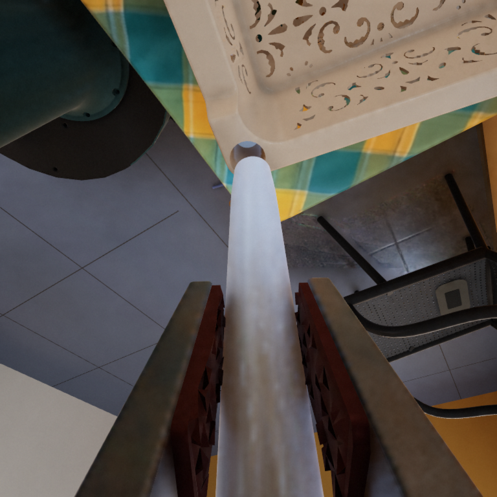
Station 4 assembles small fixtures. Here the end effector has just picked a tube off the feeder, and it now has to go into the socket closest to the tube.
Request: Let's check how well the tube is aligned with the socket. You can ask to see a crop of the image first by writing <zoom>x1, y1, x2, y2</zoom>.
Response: <zoom>160, 60, 340, 240</zoom>
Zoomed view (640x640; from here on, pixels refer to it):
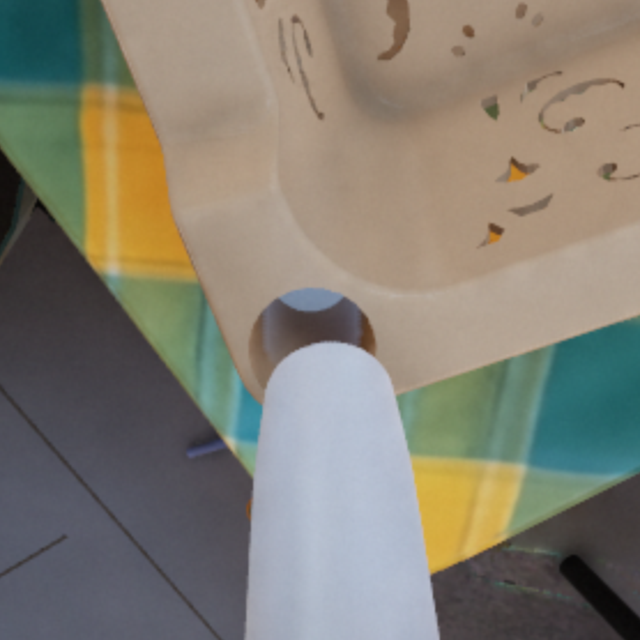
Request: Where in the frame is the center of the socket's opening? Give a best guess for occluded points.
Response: (312, 351)
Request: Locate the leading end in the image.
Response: (329, 400)
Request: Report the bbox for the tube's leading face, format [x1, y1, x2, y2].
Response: [264, 339, 393, 455]
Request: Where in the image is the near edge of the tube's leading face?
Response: (328, 339)
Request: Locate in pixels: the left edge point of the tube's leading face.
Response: (264, 402)
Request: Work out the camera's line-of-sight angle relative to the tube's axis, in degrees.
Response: 29.8
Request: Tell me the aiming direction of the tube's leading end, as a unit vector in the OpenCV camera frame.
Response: [-0.02, -0.69, 0.72]
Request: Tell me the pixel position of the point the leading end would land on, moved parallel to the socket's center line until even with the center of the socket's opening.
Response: (327, 349)
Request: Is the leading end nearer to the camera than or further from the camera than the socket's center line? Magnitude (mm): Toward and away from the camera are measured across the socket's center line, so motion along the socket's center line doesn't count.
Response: 0.2 mm nearer
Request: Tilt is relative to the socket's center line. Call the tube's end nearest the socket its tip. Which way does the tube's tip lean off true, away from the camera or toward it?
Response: Toward
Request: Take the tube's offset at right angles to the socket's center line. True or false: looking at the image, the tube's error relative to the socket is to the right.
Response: True
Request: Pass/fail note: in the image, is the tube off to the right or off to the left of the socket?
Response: Off to the right
